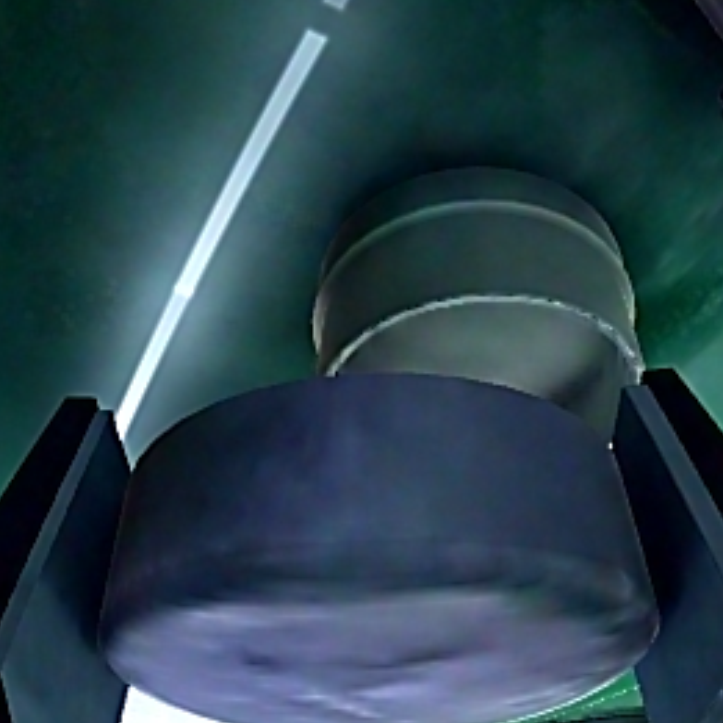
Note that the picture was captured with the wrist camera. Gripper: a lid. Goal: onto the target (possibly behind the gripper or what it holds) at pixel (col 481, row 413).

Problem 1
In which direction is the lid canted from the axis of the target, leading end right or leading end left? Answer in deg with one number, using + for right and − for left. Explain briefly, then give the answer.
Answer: Leading end at (375, 536)
20 mm back along its center line: (380, 686)
If it were straight, that would be at (367, 687)
The difference has a component of 13.5 px right
At about 9.03 px/mm, that's 13.5 / 9.03 = 1.5 mm
Its back end leans asin(1.5 / 20) = 4° that way, so its leading end points left
=> -4
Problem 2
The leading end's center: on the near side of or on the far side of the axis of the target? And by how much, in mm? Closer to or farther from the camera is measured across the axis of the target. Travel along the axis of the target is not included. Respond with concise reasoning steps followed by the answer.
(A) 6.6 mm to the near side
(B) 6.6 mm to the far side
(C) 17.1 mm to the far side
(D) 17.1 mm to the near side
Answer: Leading end at (375, 536), target at (481, 413)
Gap along the axis ≈ 32.6 mm
Pushed straight on, it lands at (384, 348)
Its miss has a component of 67.3 px to the near side
Scale that way ≈ 3.93 px/mm
Offset = 67.3 / 3.93 = 17.1 mm
=> D
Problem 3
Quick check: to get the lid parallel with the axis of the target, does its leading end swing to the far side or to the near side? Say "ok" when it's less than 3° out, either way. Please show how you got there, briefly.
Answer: If it were straight, the lid would be seen about 62° from end-on
It's seen about 61° from end-on
Its back end leans 62 - 61 = 1° to the near side, so its leading end points to the far side
=> ok
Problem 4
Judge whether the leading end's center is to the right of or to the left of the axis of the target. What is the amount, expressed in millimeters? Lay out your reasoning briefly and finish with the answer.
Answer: Leading end at (375, 536), target at (481, 413)
Gap along the axis ≈ 32.6 mm
Pushed straight on, it lands at (384, 348)
Its miss has a component of 95.4 px left
Scale that way ≈ 6.11 px/mm
Offset = 95.4 / 6.11 = 15.6 mm
=> left, 15.6 mm
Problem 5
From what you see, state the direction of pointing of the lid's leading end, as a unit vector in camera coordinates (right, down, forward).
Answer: [-0.02, -0.62, 0.78]
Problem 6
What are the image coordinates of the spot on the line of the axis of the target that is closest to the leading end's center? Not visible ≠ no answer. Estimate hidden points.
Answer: (491, 587)
